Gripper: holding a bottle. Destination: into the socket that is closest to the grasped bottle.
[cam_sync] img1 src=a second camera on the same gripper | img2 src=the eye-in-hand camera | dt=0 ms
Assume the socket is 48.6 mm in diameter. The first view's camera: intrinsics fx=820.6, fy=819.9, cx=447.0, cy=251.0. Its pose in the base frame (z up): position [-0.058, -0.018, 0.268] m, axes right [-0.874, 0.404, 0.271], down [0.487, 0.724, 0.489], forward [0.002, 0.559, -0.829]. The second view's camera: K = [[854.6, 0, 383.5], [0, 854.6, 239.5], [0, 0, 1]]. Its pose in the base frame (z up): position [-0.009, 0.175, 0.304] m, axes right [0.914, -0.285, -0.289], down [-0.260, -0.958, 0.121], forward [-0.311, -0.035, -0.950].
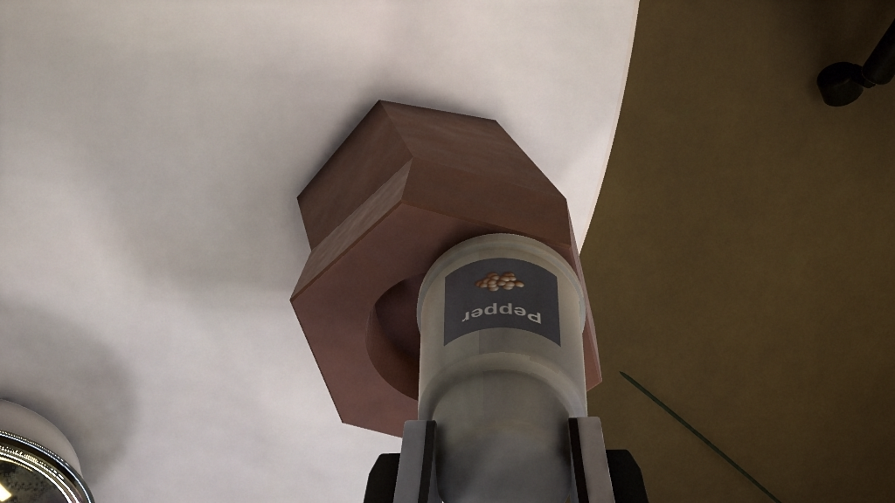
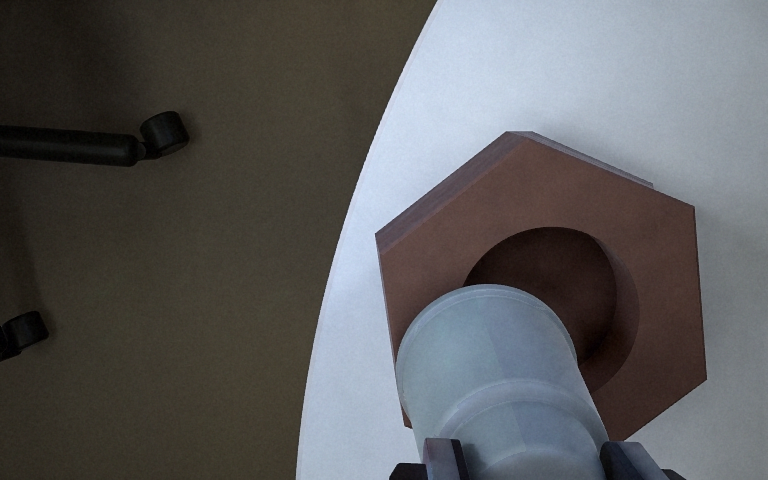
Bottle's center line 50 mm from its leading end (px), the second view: [517, 463]
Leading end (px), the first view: [500, 307]
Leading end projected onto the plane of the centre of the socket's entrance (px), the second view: [483, 365]

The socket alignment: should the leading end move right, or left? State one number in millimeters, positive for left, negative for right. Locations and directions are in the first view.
14.2

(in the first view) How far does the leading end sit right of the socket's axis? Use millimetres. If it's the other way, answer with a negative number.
14.2
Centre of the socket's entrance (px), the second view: [547, 318]
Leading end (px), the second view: [484, 368]
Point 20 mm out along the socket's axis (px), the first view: [441, 386]

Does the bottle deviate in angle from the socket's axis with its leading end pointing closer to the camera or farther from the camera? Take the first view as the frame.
Farther

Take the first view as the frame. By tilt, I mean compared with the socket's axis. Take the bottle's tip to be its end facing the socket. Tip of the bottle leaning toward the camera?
No
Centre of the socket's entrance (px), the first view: [447, 342]

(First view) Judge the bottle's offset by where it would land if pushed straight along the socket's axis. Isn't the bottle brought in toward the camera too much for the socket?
Yes

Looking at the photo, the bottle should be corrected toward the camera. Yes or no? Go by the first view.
No
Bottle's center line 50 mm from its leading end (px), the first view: [502, 418]
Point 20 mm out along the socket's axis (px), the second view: [568, 341]
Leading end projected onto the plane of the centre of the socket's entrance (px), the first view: [500, 303]

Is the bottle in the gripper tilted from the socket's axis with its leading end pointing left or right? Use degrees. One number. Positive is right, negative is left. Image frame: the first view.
-1

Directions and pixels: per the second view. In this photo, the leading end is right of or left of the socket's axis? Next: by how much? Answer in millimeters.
Left, 16.7 mm
